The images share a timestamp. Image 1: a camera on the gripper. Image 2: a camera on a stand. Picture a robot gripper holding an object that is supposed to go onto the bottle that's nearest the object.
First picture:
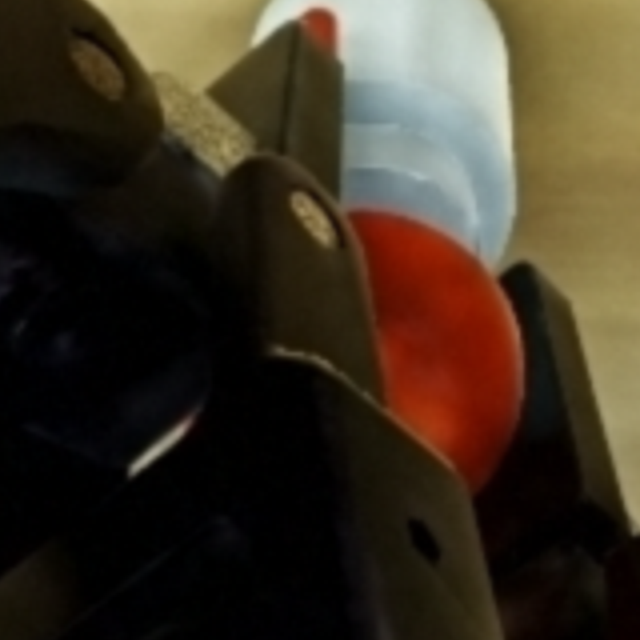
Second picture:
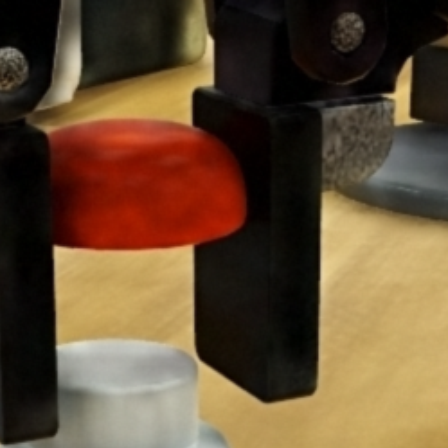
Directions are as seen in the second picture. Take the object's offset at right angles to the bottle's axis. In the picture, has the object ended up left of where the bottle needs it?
No

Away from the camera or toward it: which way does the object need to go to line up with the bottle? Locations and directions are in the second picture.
toward

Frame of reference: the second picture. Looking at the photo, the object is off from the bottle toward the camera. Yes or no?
No

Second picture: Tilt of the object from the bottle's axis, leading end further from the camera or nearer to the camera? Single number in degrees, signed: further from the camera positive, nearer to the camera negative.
1
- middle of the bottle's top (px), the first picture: [371, 265]
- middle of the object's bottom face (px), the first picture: [350, 356]
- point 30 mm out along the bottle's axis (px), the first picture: [364, 463]
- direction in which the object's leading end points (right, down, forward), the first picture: [-0.02, -0.32, 0.95]
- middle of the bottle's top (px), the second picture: [112, 361]
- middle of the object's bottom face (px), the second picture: [126, 222]
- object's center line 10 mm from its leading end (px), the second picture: [125, 142]
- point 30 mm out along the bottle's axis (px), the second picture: [109, 126]
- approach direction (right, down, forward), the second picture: [0.01, 0.95, 0.31]
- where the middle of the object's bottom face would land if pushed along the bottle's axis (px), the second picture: [128, 359]
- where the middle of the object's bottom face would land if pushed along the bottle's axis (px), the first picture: [356, 250]
